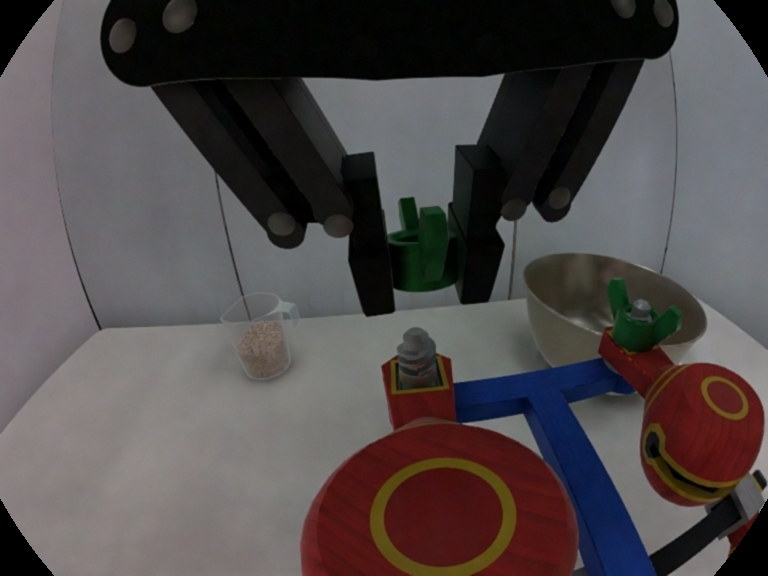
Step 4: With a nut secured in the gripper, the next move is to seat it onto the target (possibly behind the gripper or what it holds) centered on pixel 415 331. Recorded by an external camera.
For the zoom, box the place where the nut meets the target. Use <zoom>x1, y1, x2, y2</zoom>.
<zoom>370, 180, 570, 380</zoom>
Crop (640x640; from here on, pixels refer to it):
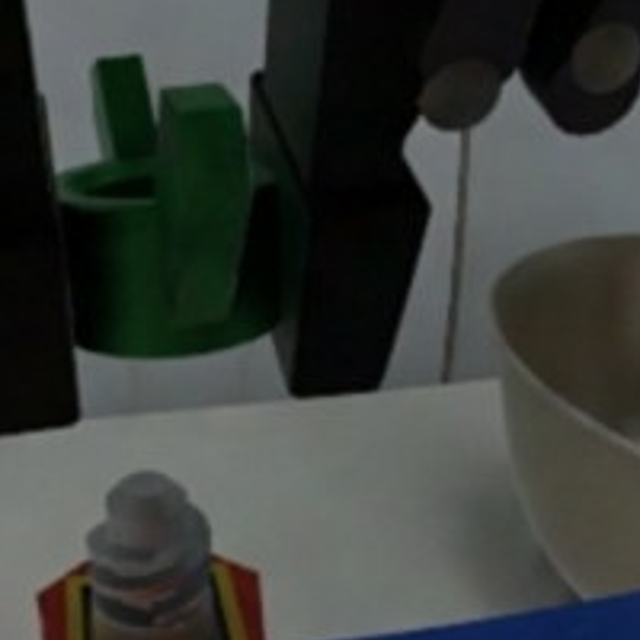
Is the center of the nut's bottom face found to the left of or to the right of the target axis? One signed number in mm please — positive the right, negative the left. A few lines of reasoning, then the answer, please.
Bottom at (169, 316), target at (146, 483)
Gap along the axis ≈ 15.3 mm
Pushed straight on, it lands at (171, 485)
Its miss has a component of 25.5 px to the right
Scale that way ≈ 11.93 px/mm
Offset = 25.5 / 11.93 = 2.1 mm
Answer: 2.1
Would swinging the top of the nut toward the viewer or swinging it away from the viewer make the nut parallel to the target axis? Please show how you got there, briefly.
Bottom at (169, 316)
10 mm back along its center line: (159, 188)
If it were straight, that would be at (166, 190)
The difference has a component of 1.8 px away from the viewer
At about 3.73 px/mm, that's 1.8 / 3.73 = 0.5 mm
Its top leans asin(0.5 / 10) = 3° that way, so its bottom points toward the viewer
Answer: toward
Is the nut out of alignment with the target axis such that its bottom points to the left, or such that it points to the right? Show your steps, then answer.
Bottom at (169, 316)
10 mm back along its center line: (159, 188)
If it were straight, that would be at (166, 190)
The difference has a component of 6.6 px to the left
At about 13.72 px/mm, that's 6.6 / 13.72 = 0.5 mm
Its top leans asin(0.5 / 10) = 3° that way, so its bottom points to the right
Answer: right
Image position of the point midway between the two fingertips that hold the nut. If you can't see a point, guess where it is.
(166, 313)
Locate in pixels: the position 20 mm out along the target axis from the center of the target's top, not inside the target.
(139, 258)
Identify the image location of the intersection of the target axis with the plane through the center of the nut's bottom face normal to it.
(141, 315)
